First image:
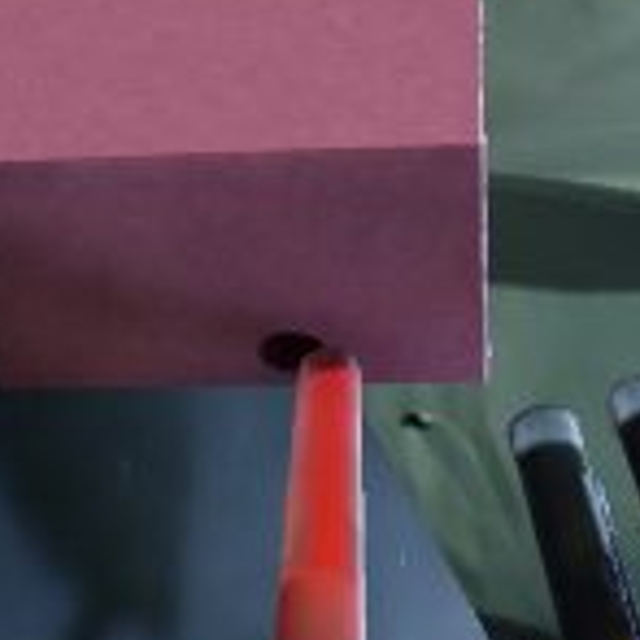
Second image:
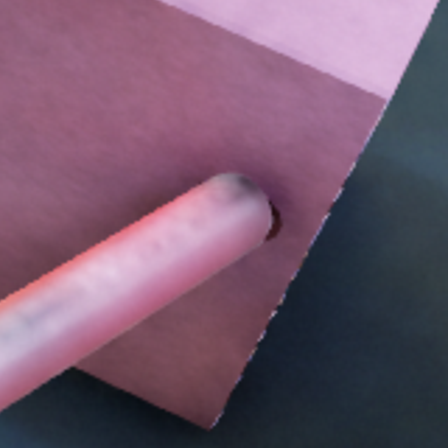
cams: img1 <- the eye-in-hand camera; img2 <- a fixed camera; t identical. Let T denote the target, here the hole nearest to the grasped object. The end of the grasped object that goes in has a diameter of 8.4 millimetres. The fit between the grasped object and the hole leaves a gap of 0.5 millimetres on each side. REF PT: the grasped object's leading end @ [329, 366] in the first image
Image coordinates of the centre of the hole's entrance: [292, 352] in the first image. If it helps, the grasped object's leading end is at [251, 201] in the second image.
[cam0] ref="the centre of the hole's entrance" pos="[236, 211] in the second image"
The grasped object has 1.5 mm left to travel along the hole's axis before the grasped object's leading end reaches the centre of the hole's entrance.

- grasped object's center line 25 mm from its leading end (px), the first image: [325, 473]
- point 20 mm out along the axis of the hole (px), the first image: [283, 487]
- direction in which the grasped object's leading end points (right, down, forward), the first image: [0.02, -0.49, 0.87]
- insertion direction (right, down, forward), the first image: [0.04, -0.84, 0.55]
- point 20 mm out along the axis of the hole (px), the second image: [156, 369]
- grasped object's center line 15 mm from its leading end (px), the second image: [134, 273]
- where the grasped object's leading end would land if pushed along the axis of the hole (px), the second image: [257, 189]
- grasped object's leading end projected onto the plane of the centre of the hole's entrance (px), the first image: [330, 356]

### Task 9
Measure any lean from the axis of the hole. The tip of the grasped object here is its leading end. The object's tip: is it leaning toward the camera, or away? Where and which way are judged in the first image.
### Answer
away

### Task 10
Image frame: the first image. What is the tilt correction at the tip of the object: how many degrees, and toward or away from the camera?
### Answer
27° toward the camera
